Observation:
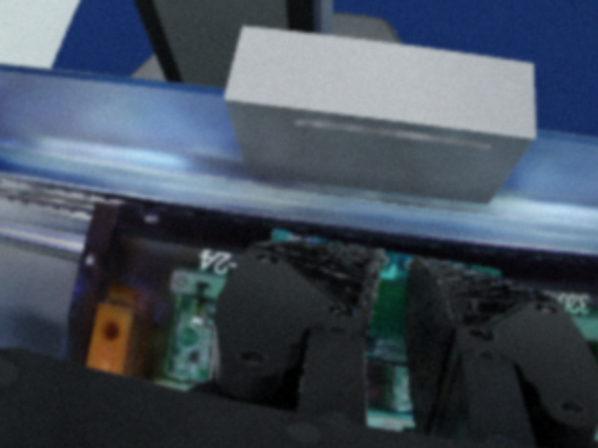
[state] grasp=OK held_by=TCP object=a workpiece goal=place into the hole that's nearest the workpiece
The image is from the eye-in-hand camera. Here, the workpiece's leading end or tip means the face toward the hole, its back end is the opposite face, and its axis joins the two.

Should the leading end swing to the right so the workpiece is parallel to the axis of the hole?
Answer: no
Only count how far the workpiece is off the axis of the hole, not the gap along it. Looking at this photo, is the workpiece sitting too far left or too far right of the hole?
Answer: It's sitting too far right.
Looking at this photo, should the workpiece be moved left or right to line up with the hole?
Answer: It should be moved left.
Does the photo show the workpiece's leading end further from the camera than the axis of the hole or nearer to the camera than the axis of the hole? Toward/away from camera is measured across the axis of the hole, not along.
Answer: nearer
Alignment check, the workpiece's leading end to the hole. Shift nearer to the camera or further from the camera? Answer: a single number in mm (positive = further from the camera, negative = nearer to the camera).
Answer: 15
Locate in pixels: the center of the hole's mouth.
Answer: (394, 133)
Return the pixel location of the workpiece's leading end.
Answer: (387, 250)
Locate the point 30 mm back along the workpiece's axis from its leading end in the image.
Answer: (369, 354)
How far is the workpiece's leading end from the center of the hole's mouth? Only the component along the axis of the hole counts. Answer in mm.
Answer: 45 mm
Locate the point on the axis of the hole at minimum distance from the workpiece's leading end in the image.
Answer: (381, 263)
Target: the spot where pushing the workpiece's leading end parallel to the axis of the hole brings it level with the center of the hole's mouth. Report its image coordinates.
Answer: (401, 112)
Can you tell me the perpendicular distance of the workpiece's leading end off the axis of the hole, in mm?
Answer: 15 mm
